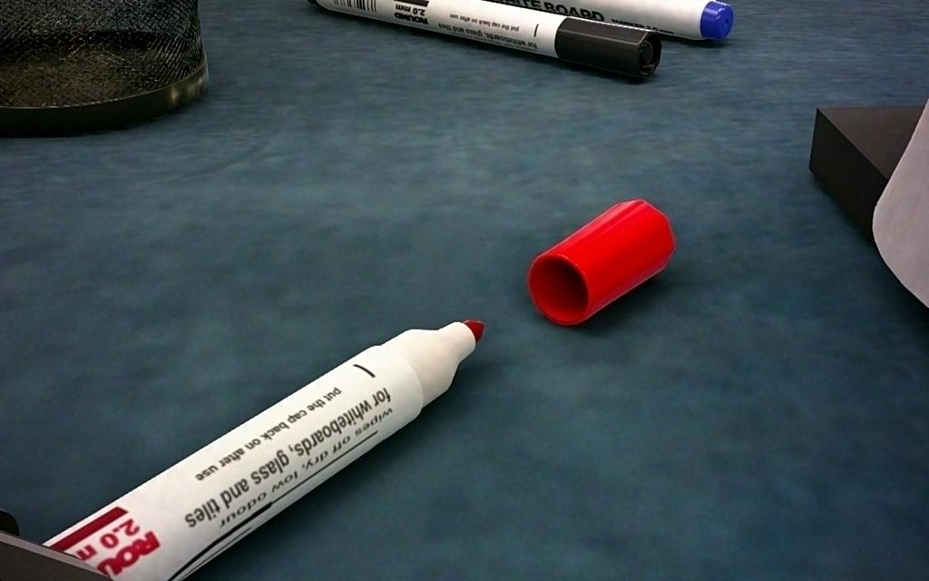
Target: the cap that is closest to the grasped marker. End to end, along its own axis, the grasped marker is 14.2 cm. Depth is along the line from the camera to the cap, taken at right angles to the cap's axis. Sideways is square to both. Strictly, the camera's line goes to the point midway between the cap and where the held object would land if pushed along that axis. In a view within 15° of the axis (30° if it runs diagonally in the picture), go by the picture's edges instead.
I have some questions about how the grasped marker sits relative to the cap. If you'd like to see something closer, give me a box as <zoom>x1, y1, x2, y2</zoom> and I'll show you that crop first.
<zoom>320, 180, 650, 510</zoom>
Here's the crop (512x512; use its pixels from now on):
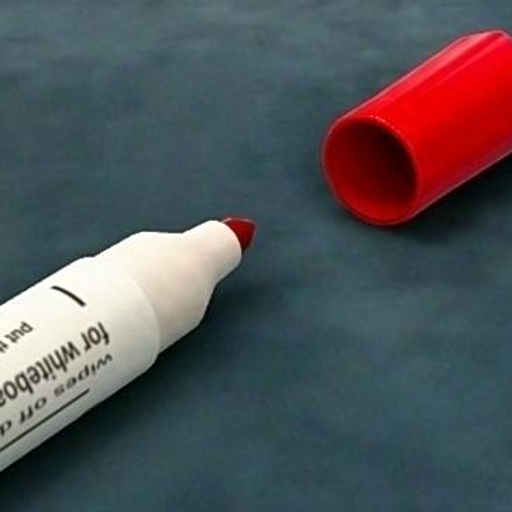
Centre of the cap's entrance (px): (371, 170)
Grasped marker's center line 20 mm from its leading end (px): (145, 293)
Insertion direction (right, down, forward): [0.61, -0.37, 0.70]
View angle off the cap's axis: 41°
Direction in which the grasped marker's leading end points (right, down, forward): [0.60, -0.36, 0.71]
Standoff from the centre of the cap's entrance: 18.5 mm
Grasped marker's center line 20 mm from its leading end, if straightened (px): (144, 294)
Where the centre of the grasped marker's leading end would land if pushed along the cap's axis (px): (336, 170)
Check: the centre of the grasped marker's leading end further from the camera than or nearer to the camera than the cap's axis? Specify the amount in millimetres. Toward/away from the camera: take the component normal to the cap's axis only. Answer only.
5.0 mm further
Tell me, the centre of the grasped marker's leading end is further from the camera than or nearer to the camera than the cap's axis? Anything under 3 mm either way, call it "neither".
Further
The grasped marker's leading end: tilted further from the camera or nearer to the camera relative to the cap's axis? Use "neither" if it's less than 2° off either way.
neither
